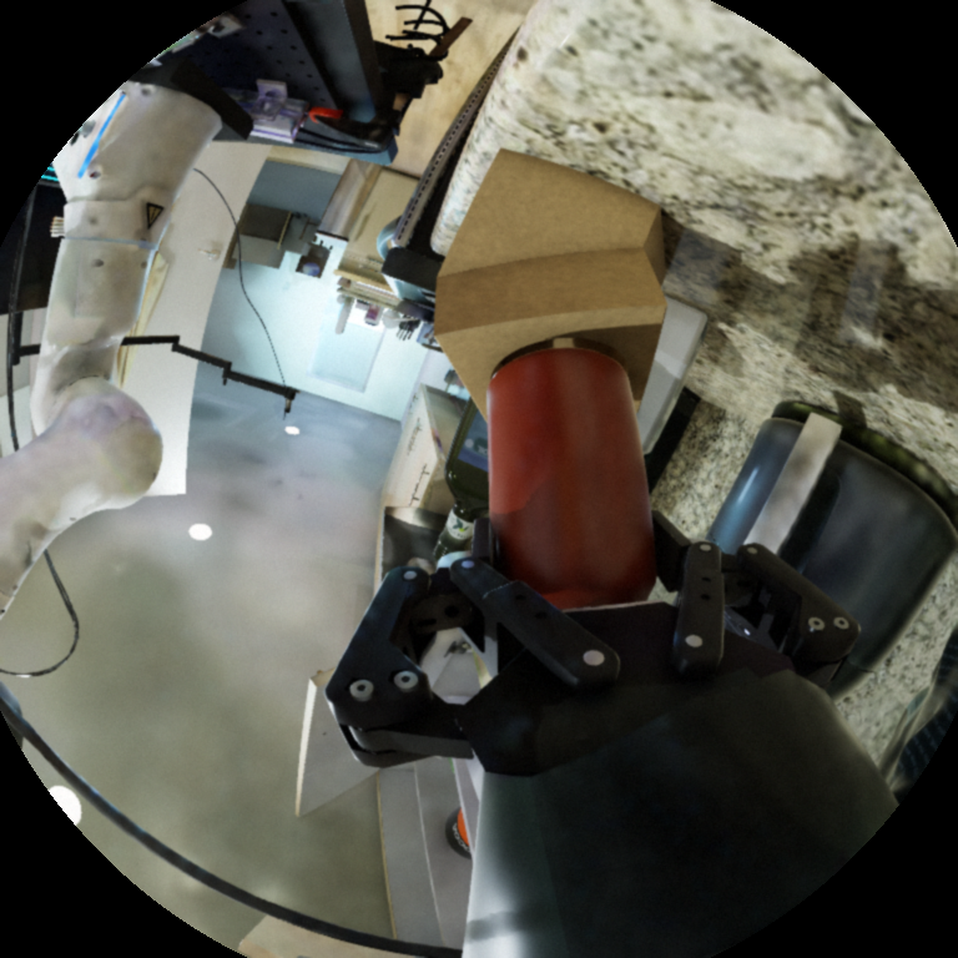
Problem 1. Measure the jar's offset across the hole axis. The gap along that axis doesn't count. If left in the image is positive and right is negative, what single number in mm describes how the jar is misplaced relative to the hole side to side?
+2 mm

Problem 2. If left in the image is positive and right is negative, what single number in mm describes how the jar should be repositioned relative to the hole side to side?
-2 mm

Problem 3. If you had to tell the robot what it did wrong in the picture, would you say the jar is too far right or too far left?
I'd say it's too far left.

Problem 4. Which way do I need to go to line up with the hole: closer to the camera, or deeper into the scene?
Deeper into the scene.
